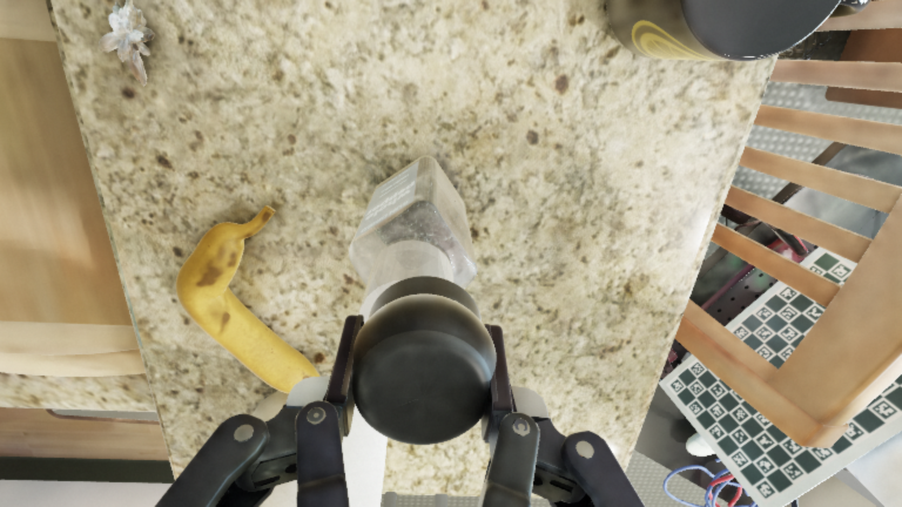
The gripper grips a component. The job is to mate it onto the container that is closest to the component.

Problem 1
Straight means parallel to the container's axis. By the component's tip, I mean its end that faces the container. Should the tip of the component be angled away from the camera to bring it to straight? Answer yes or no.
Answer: no
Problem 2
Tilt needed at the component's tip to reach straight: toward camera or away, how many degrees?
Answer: Toward, 3°
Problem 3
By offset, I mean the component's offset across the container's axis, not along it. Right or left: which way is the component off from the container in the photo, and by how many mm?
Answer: Right, 7 mm
